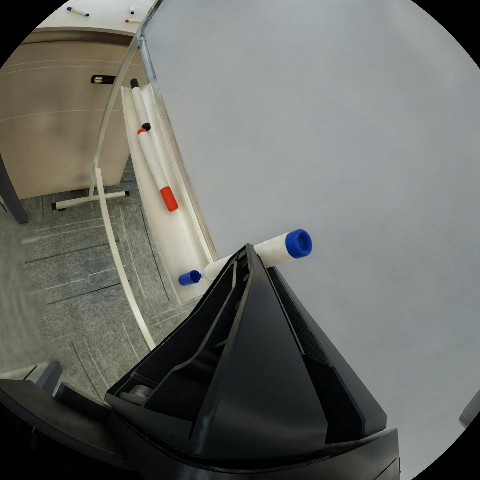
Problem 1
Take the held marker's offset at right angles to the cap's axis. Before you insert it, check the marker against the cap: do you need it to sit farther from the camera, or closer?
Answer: Farther
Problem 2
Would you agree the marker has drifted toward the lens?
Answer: Yes
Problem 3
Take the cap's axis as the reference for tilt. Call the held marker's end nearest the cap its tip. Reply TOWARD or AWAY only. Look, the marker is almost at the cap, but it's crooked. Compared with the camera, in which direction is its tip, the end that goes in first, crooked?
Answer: AWAY
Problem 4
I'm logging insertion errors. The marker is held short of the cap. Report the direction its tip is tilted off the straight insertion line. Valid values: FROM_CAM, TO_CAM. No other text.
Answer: FROM_CAM
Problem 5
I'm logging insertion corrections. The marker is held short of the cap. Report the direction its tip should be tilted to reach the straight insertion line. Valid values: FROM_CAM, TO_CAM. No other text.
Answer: TO_CAM
